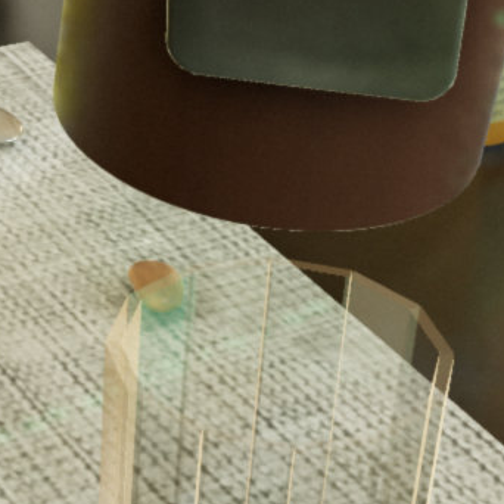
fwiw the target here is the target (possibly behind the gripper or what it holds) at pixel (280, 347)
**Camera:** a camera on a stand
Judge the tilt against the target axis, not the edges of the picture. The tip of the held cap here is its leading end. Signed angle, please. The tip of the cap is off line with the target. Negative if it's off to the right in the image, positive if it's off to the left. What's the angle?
3°

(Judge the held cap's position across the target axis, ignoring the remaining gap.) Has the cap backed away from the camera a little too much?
Yes

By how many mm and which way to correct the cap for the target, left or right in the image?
3 mm right

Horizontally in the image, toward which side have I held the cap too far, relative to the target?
The left.

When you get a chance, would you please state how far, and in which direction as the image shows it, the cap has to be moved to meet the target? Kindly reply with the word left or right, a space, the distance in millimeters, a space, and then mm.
right 3 mm
